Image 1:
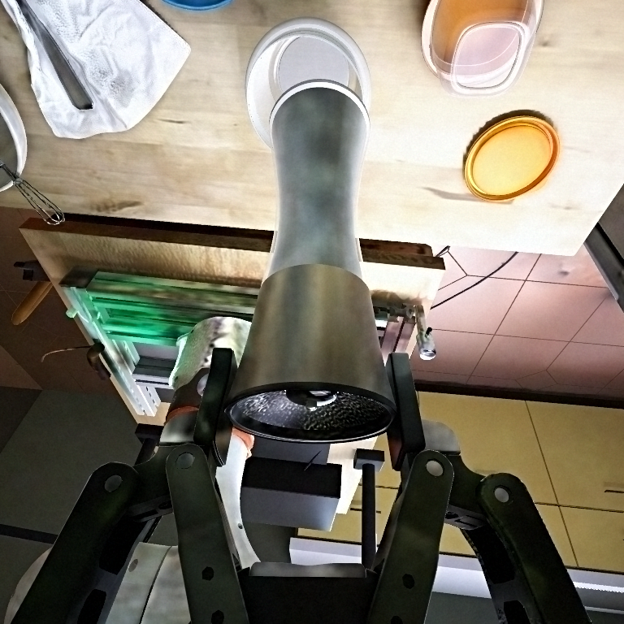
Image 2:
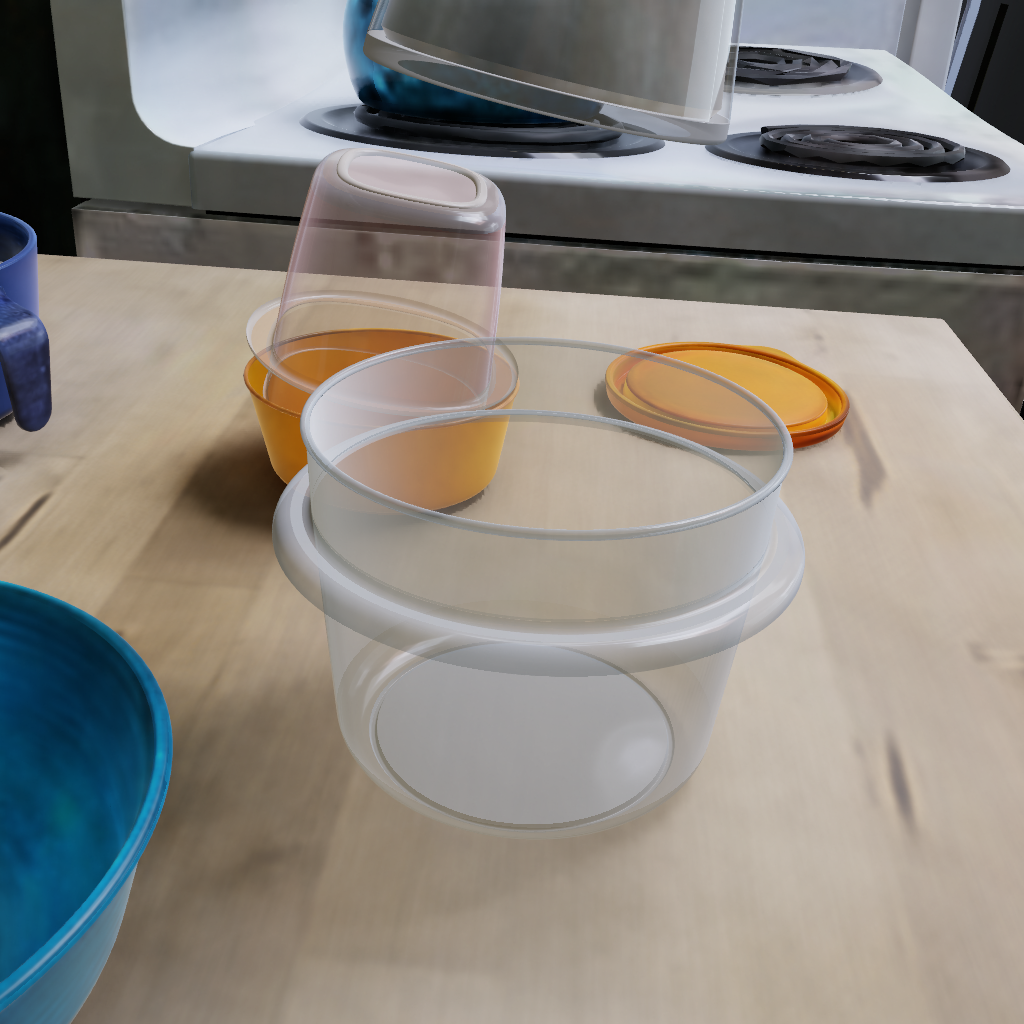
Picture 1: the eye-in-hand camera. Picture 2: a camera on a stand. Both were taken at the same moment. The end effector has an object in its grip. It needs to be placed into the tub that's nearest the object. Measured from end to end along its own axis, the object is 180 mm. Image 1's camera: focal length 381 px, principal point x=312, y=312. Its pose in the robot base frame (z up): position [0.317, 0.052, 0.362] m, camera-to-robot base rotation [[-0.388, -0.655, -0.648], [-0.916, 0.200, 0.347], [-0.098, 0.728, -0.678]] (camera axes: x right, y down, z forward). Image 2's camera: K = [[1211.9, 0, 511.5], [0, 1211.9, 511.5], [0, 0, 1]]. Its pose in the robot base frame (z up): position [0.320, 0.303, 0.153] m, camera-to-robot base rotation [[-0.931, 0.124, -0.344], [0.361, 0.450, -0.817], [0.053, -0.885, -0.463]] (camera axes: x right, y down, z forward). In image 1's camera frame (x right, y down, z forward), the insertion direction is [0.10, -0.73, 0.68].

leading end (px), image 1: x=319, y=131
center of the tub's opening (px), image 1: x=304, y=106
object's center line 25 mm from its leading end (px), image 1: x=318, y=156
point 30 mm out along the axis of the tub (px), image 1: x=299, y=122
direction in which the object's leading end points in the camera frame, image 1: [0.03, -0.84, 0.55]
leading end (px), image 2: x=545, y=97
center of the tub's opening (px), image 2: x=546, y=418
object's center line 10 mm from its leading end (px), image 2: x=559, y=35
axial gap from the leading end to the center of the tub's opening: 52 mm
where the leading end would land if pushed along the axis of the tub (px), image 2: x=527, y=385
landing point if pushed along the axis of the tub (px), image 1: x=325, y=101
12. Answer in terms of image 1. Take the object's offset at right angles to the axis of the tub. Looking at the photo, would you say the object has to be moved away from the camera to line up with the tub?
Yes
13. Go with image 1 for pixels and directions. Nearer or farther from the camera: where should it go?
farther
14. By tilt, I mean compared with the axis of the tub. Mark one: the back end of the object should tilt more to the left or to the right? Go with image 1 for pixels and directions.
left
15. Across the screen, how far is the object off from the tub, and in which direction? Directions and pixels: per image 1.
14 mm to the right
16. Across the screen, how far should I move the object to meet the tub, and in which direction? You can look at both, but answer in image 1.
14 mm to the left
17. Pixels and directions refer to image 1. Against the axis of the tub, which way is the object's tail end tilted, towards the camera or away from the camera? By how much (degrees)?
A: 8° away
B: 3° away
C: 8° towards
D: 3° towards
A
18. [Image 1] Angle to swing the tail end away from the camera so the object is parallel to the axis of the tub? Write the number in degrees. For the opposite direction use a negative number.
-8
